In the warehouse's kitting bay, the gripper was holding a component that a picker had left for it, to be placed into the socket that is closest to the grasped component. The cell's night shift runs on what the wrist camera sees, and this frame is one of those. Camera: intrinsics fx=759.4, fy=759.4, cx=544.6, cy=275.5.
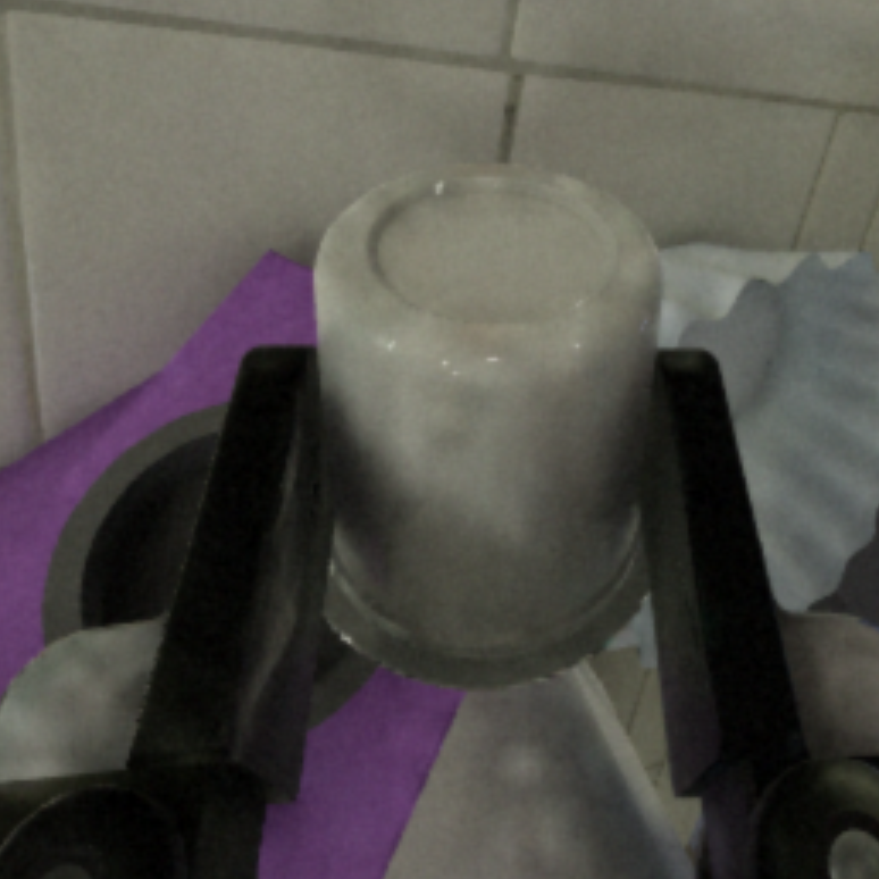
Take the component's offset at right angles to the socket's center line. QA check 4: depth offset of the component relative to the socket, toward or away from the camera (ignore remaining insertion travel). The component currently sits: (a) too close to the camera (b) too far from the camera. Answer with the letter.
a
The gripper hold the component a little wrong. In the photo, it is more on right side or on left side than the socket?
Right side
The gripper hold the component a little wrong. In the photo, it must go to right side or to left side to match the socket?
Left side
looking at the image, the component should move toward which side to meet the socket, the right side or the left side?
the left side
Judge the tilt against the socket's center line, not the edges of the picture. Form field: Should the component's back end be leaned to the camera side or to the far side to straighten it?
The back end should be leaned 16° to the camera side.
